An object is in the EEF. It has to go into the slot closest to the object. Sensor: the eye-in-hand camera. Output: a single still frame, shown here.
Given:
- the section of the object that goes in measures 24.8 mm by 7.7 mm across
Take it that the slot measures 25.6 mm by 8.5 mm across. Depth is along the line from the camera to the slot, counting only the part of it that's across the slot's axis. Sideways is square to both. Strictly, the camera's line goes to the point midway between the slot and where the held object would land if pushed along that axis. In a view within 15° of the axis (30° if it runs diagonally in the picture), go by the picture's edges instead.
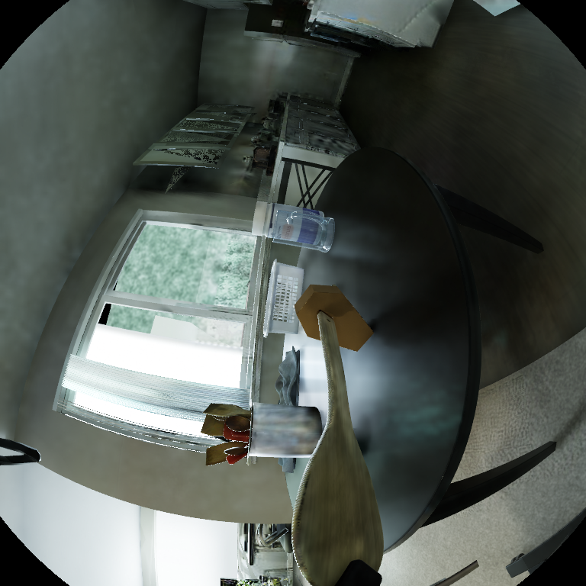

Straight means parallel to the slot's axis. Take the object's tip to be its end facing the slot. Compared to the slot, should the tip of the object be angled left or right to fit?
Left.

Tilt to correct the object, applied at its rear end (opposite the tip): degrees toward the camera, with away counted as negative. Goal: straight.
-8°

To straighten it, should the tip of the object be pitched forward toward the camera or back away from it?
The tip should be pitched forward toward the camera.
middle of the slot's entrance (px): (324, 316)
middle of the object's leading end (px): (325, 317)
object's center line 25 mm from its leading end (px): (326, 325)
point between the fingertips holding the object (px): (359, 570)
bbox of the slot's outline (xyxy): [315, 308, 333, 322]
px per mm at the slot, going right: 0.7
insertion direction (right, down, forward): [-0.11, -0.36, 0.93]

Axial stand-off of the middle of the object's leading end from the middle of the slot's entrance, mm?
Hard to tell at this size: about 0 to 26 mm. A closer look would help.
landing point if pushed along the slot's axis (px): (324, 314)
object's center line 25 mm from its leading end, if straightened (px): (330, 326)
